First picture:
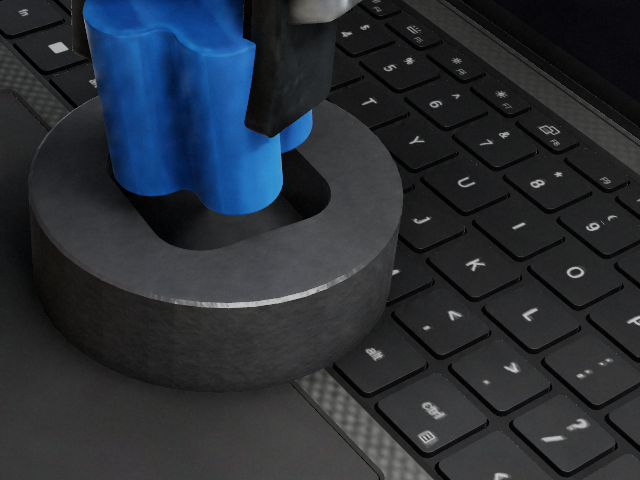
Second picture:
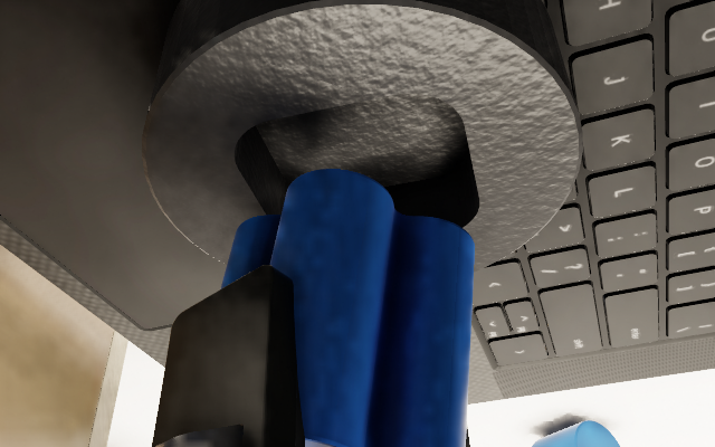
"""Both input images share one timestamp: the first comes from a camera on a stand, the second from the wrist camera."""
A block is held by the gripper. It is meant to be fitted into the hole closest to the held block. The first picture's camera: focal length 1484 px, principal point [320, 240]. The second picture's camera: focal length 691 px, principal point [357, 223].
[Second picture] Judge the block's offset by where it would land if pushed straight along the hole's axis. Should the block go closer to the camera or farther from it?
Closer

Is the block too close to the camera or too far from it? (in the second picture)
Too far

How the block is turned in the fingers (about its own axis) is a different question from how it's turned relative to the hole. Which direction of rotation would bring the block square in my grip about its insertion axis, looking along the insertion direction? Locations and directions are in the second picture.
Clockwise

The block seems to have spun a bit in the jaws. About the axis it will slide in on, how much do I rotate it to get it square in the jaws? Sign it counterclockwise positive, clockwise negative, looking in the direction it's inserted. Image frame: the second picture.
-14°

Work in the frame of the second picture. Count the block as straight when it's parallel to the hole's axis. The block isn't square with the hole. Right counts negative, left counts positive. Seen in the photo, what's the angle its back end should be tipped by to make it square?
-8°

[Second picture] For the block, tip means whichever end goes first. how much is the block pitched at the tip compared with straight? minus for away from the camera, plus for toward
+4°

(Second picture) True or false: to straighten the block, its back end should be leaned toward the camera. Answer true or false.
true

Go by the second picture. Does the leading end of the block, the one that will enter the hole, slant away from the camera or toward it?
toward

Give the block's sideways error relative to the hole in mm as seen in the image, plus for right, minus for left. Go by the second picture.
-2.0 mm

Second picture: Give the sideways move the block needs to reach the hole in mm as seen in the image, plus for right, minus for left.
+2.0 mm
